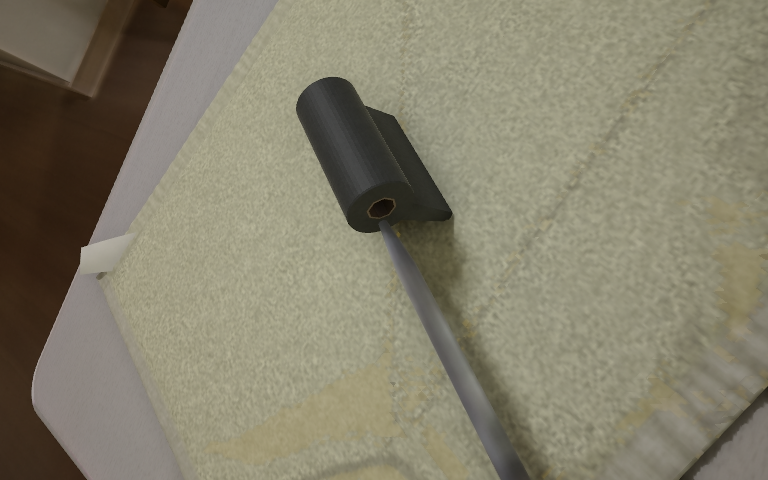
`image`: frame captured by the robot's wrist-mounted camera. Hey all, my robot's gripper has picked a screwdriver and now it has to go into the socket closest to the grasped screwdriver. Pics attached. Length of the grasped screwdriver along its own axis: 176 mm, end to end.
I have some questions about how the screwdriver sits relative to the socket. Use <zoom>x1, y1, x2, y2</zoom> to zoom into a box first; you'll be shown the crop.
<zoom>320, 180, 450, 310</zoom>
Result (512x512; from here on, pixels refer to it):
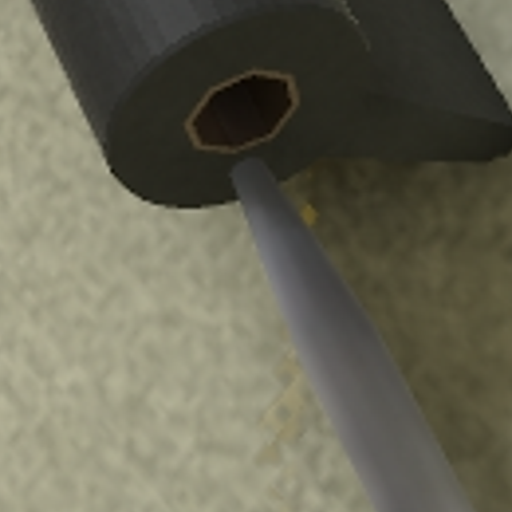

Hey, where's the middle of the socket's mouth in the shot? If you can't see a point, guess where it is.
(242, 113)

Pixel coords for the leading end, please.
(245, 165)

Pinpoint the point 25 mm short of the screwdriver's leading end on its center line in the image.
(378, 431)

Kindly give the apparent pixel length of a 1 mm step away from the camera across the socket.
8.0

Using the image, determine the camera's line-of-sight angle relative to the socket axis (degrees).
54°

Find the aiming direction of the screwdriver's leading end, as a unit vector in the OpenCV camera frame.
[-0.37, -0.75, 0.55]

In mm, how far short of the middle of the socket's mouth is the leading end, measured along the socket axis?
2 mm

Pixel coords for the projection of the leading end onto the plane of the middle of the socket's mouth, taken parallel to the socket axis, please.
(237, 150)

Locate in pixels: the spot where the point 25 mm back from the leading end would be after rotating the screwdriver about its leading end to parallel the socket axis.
(380, 428)

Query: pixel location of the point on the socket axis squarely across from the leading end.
(250, 128)

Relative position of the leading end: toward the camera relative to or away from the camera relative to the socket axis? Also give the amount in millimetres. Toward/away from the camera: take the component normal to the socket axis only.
away, 4 mm

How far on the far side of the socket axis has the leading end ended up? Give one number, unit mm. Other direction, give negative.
4

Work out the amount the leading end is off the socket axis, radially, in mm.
4 mm
